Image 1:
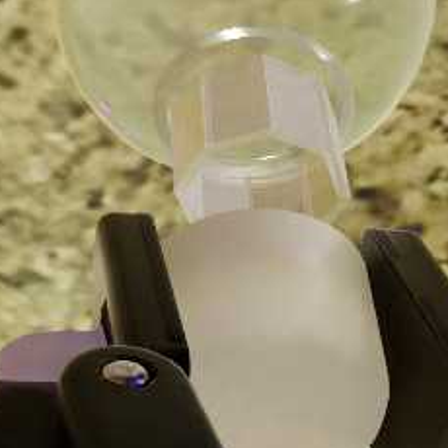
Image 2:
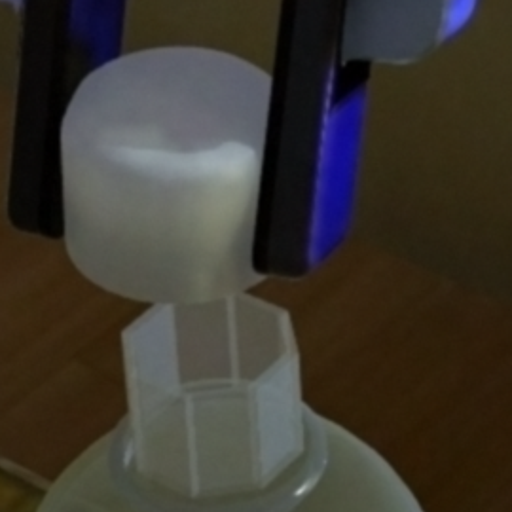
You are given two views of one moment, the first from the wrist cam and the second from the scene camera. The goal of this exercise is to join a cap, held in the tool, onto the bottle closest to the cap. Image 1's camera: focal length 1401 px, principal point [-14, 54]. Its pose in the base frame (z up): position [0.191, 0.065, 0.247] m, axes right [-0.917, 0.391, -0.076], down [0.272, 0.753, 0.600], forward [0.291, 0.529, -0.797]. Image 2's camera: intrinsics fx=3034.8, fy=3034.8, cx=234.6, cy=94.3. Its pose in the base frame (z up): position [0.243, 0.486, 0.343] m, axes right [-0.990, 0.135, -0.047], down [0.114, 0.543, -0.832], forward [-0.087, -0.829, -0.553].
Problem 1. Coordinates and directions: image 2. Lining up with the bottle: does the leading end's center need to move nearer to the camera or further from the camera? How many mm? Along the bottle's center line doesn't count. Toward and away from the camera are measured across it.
0.4 mm nearer
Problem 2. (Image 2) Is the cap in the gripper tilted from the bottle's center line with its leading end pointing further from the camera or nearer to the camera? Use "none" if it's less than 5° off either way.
none
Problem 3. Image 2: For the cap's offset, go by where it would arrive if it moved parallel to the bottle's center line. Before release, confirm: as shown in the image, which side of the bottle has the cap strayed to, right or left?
Left
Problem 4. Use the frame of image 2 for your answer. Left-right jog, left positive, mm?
-2.7 mm
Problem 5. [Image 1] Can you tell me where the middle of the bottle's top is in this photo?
[262, 195]
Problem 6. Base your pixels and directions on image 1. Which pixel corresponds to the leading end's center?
[250, 290]
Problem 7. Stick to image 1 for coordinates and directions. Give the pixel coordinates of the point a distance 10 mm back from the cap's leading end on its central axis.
[259, 354]
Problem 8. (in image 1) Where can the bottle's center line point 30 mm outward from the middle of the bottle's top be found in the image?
[284, 374]
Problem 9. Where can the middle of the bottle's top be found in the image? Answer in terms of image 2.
[209, 342]
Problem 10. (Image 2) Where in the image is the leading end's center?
[180, 233]
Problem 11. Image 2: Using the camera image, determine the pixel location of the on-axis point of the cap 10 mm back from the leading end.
[177, 166]
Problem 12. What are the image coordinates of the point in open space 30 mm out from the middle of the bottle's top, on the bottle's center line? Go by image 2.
[196, 143]
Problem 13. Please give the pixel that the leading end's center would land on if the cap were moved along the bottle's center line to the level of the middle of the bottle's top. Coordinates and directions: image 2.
[187, 341]
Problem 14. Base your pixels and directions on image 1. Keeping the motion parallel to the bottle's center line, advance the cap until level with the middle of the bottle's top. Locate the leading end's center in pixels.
[241, 196]
